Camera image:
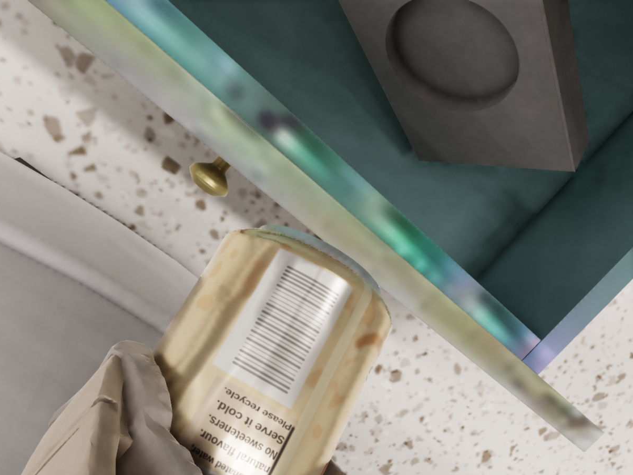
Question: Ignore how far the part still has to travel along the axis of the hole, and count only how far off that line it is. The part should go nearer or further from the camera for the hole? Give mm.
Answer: Further, 33.1 mm.
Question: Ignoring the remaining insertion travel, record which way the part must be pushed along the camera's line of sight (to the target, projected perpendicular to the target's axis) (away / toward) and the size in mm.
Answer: Away, 33.1 mm
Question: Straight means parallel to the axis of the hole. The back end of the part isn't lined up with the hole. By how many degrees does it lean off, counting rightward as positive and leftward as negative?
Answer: +3°
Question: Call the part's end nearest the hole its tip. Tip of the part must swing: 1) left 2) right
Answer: 2
